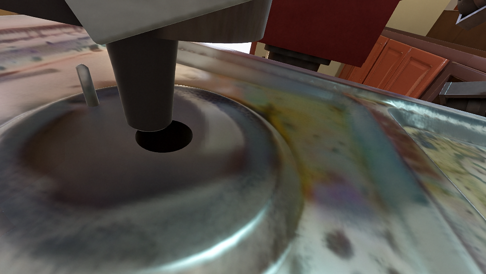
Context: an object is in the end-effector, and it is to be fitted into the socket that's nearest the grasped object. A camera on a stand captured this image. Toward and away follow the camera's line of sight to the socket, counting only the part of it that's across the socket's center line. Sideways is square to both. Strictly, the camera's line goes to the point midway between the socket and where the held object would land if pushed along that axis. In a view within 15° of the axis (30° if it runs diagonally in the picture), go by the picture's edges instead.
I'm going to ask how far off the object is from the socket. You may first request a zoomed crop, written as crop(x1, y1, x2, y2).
crop(40, 0, 250, 210)
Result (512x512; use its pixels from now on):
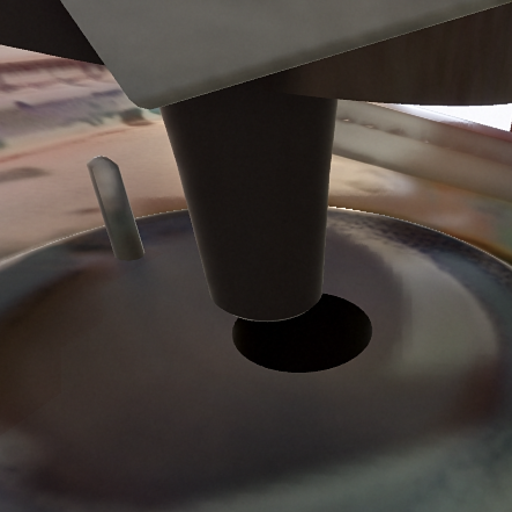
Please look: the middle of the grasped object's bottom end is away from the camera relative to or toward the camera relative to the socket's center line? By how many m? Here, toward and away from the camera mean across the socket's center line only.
Toward, 0.002 m
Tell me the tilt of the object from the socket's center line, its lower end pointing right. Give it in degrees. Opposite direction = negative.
-1
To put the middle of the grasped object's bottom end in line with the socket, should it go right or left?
Right
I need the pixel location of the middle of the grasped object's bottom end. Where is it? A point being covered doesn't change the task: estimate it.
(268, 294)
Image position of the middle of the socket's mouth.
(305, 328)
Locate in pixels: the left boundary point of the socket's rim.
(231, 332)
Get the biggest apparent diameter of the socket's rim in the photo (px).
141 px
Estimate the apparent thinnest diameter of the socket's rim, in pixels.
80 px
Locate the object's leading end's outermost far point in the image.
(268, 267)
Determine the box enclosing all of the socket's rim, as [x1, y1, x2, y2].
[232, 292, 372, 372]
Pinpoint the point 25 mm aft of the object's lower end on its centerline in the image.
(254, 113)
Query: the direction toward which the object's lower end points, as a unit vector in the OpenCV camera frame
[-0.21, 0.78, 0.58]
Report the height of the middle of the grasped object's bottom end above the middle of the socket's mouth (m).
0.008 m
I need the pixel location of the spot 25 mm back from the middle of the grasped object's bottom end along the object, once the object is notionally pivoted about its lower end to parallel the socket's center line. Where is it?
(250, 113)
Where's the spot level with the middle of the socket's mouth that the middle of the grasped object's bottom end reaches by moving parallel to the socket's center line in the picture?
(273, 338)
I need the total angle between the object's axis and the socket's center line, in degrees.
1 deg
